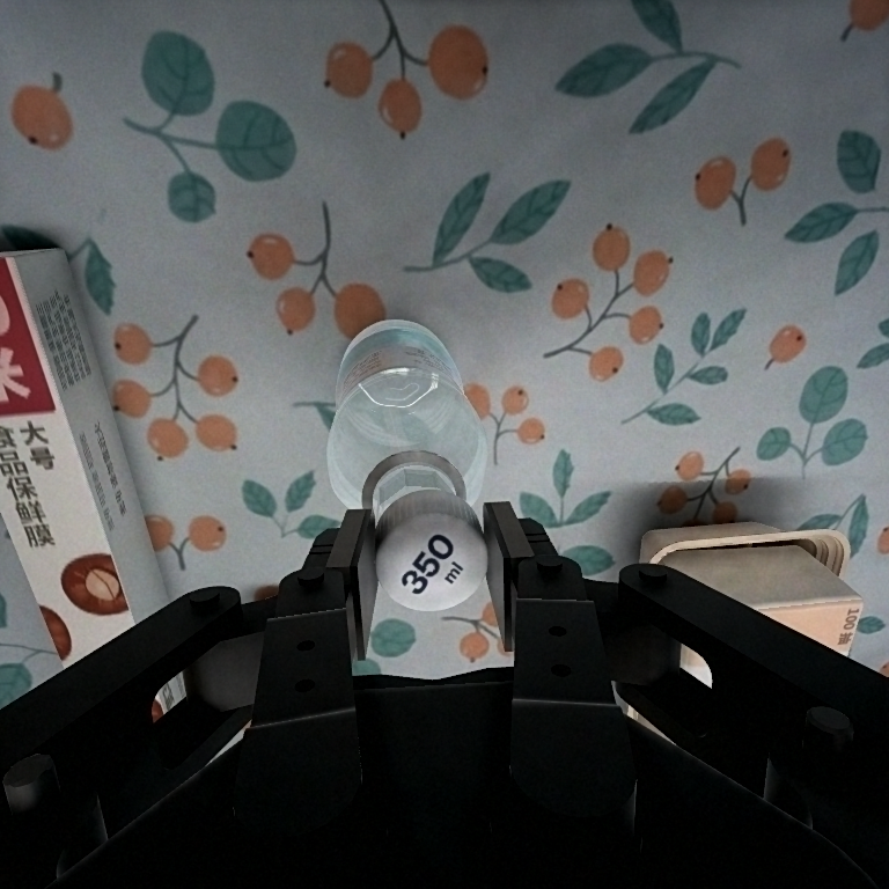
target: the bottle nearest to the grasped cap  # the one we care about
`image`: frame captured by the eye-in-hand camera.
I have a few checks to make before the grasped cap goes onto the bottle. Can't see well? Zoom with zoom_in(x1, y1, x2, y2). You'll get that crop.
zoom_in(350, 420, 510, 580)
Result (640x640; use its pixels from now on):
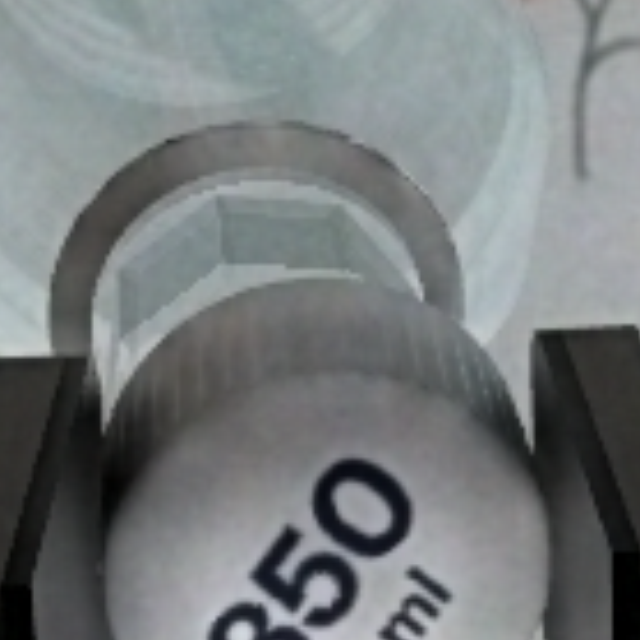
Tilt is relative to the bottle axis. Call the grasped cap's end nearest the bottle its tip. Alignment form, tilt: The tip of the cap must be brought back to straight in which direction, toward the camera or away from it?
The tip must be brought back 2° toward the camera.
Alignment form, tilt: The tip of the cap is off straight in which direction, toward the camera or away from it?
The tip is off straight by 2° away from the camera.
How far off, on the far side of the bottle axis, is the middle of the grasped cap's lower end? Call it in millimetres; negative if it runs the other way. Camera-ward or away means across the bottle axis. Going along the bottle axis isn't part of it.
+2
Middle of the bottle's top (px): [270, 409]
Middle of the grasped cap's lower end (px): [312, 469]
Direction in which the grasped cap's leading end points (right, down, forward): [-0.11, -0.35, 0.93]
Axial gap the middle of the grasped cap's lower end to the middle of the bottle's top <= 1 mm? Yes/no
No
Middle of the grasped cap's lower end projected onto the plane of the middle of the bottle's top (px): [305, 422]
